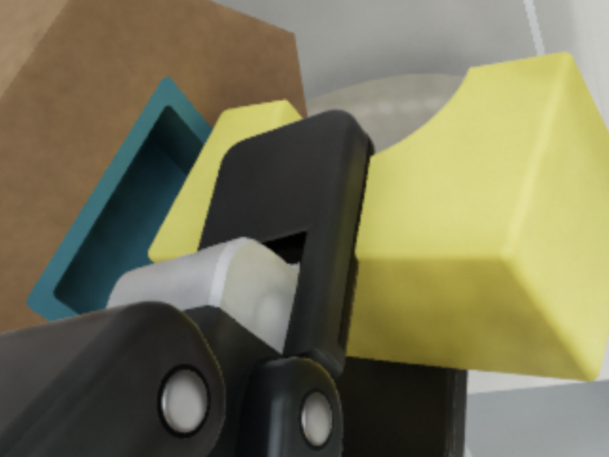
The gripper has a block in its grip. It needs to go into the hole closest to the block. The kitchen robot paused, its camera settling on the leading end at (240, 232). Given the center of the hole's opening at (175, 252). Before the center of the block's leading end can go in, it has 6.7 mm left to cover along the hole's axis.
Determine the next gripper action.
Swing the block's back end 10 degrees down in the image and 8 degrees farther from the camera, pivoting on its leading end. Turn it 3 degrees counterclockwise, as seen from its back end. Shift the block 5.9 mm down in the image and 7.2 mm closer to the camera. Then push it straight in.

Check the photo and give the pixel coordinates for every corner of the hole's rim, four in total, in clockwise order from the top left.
(167, 102), (268, 219), (181, 385), (50, 294)

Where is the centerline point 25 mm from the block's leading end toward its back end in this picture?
(357, 228)

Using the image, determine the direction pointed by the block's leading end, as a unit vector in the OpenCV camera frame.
[-0.76, 0.00, 0.65]

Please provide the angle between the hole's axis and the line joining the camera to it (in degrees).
47

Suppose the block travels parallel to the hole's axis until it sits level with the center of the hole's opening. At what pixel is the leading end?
(211, 225)

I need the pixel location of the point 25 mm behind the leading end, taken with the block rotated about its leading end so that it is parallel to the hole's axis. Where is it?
(364, 260)
